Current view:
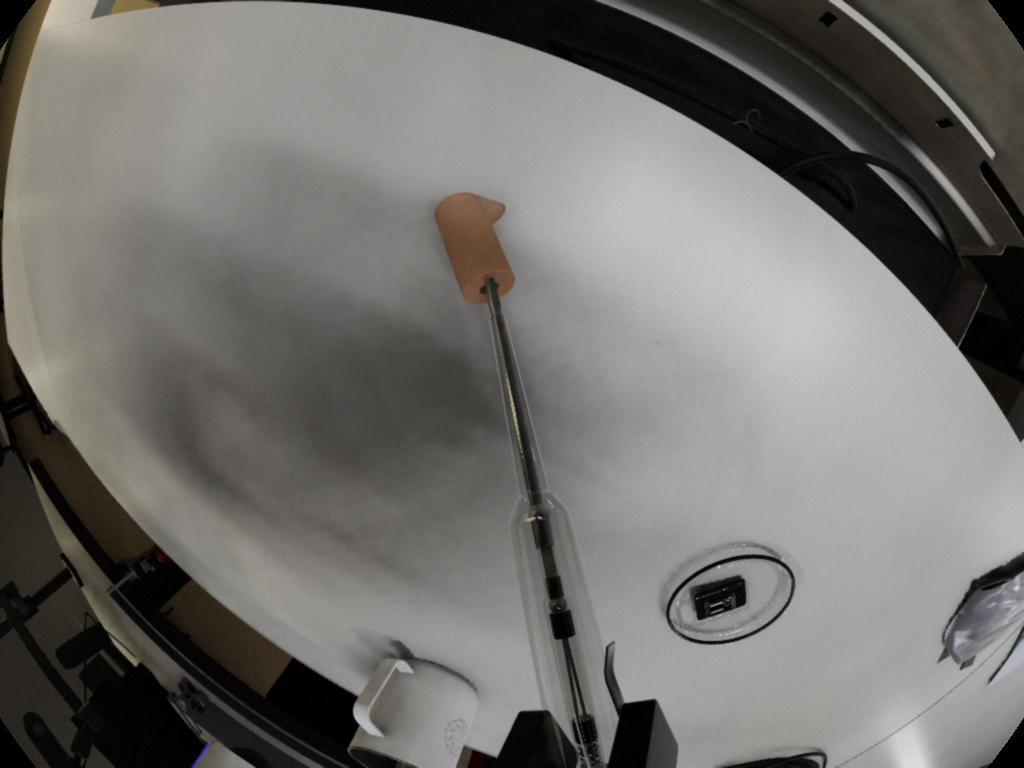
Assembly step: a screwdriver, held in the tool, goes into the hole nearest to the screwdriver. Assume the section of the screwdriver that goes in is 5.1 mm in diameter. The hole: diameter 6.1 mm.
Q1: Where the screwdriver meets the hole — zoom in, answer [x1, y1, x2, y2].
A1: [420, 210, 570, 360]
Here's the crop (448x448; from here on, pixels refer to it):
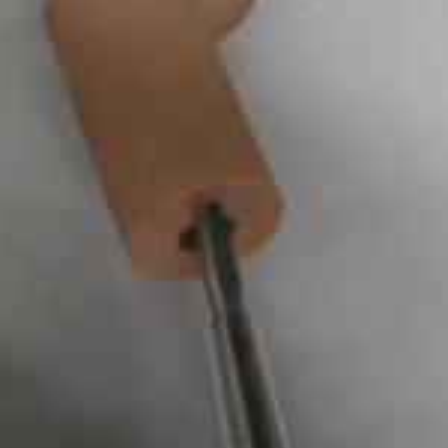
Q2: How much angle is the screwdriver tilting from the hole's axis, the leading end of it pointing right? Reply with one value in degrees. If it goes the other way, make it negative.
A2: +7.5
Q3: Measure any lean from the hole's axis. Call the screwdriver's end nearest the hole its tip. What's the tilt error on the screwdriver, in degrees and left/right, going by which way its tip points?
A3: 7.5° right
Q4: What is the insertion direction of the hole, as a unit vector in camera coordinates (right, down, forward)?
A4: [-0.34, -0.89, 0.30]
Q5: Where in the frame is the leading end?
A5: [206, 205]
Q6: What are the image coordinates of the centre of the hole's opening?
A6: [206, 234]
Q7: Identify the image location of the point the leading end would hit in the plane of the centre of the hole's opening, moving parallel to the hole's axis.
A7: [200, 193]
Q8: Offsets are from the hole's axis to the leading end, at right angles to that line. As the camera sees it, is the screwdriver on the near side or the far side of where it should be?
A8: the near side
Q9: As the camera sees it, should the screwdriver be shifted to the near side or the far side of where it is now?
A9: the far side
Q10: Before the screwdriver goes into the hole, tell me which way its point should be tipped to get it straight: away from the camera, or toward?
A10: Toward
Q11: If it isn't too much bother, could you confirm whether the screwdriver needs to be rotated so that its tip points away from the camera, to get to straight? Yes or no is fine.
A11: No
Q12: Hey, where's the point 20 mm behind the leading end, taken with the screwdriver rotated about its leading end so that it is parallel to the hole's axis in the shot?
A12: [277, 385]
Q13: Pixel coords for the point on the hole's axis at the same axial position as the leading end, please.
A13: [211, 246]
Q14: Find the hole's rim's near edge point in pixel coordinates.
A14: [201, 219]
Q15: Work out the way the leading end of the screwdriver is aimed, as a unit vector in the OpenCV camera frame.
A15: [-0.19, -0.89, 0.41]
